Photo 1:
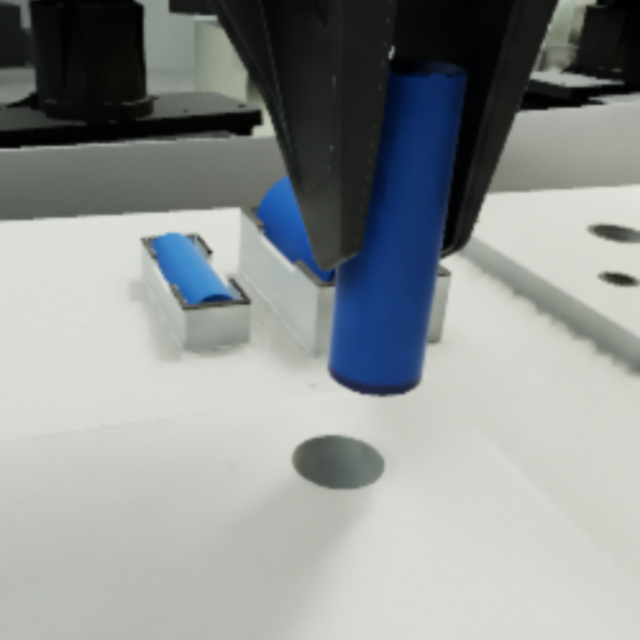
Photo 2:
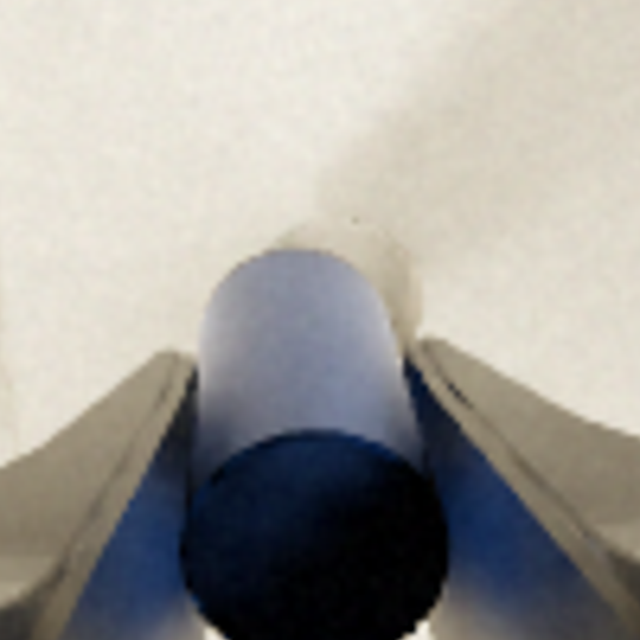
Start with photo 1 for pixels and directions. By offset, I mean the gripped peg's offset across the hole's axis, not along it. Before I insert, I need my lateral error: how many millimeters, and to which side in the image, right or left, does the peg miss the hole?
4.6 mm, right
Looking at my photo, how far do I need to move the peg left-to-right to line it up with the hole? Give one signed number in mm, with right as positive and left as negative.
-4.6 mm
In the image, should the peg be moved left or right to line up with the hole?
Left
